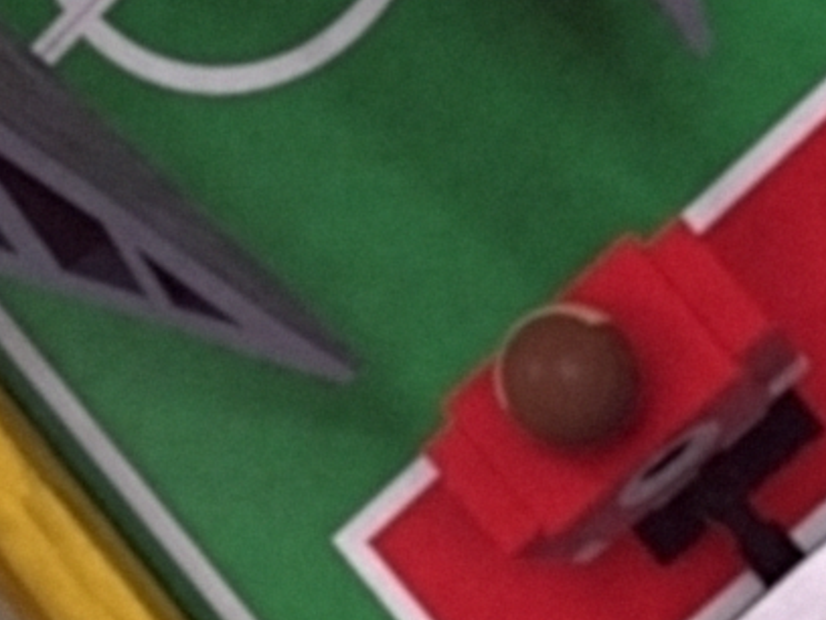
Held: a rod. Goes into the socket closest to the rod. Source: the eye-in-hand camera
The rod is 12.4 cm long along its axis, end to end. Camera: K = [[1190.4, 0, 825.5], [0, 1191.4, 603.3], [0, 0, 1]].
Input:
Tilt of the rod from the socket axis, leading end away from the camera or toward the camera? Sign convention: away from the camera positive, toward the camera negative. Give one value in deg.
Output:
+4
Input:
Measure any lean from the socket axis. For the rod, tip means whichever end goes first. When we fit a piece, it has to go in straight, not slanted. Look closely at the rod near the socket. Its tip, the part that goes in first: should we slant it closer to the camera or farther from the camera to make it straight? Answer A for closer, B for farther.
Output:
A
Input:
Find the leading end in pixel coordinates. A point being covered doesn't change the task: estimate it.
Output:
[701, 473]
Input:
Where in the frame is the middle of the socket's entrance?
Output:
[668, 464]
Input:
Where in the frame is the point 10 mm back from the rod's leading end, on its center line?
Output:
[768, 551]
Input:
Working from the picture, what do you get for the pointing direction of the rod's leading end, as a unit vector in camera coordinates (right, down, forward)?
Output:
[-0.65, -0.75, 0.13]
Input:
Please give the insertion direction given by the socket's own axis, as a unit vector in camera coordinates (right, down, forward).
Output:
[-0.65, -0.76, 0.05]
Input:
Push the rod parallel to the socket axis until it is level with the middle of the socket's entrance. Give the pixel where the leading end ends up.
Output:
[686, 456]
